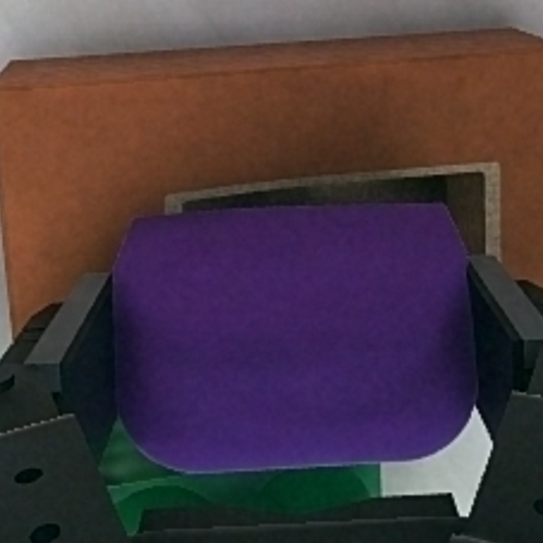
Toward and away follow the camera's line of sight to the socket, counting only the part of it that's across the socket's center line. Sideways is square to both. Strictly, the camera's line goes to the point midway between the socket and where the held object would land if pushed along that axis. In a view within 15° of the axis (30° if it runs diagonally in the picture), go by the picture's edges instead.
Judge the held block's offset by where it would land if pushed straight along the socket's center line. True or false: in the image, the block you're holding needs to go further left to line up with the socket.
False
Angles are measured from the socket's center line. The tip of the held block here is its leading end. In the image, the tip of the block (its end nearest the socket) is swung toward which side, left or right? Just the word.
right
